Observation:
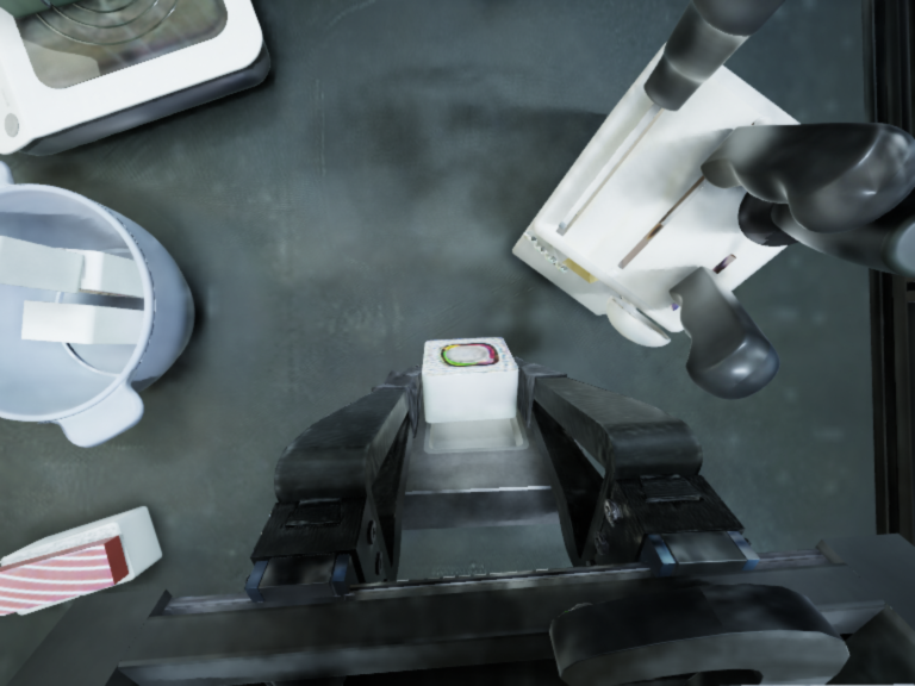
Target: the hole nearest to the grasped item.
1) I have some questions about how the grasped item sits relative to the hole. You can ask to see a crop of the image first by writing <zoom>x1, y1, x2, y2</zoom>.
<zoom>360, 270, 580, 490</zoom>
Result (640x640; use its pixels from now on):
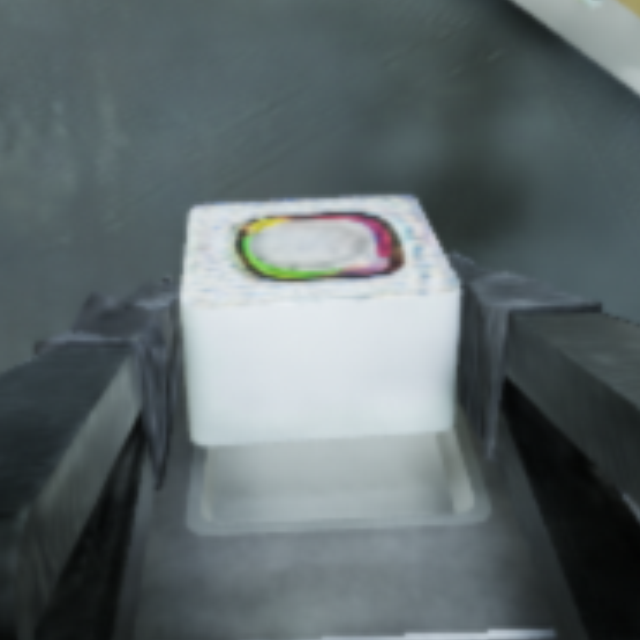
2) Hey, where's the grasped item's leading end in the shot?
[313, 370]
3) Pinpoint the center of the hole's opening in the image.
[330, 432]
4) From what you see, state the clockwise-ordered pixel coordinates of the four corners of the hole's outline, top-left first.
[212, 368], [434, 360], [480, 513], [200, 524]
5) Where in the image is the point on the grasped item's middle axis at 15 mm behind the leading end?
[312, 284]
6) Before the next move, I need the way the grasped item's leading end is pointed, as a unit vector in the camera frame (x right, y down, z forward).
[0.02, 0.92, 0.39]
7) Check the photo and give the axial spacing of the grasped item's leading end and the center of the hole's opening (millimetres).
10.7
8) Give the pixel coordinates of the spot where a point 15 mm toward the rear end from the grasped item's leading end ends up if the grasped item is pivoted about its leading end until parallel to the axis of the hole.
[311, 285]
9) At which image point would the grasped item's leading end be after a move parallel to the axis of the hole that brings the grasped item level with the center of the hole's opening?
[314, 426]
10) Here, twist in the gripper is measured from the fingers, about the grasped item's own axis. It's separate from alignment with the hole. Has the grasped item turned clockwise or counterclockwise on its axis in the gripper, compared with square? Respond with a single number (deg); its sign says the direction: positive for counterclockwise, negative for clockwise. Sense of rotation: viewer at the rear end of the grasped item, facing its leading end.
1
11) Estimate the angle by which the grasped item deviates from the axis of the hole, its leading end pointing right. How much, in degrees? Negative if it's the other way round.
0
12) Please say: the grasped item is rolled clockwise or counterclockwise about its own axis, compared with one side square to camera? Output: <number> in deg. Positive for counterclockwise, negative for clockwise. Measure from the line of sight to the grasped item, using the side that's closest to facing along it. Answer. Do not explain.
5
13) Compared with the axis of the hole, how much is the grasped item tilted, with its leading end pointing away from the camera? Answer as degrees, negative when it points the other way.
-1
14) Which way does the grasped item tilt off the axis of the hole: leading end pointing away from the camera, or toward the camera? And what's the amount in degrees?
1 degree toward
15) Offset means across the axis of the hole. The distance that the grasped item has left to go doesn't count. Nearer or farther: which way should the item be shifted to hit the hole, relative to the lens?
Nearer
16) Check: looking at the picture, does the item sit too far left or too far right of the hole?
Too far left
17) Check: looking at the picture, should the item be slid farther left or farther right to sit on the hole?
Farther right
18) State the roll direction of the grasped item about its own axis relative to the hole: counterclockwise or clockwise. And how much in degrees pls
2 degrees counterclockwise
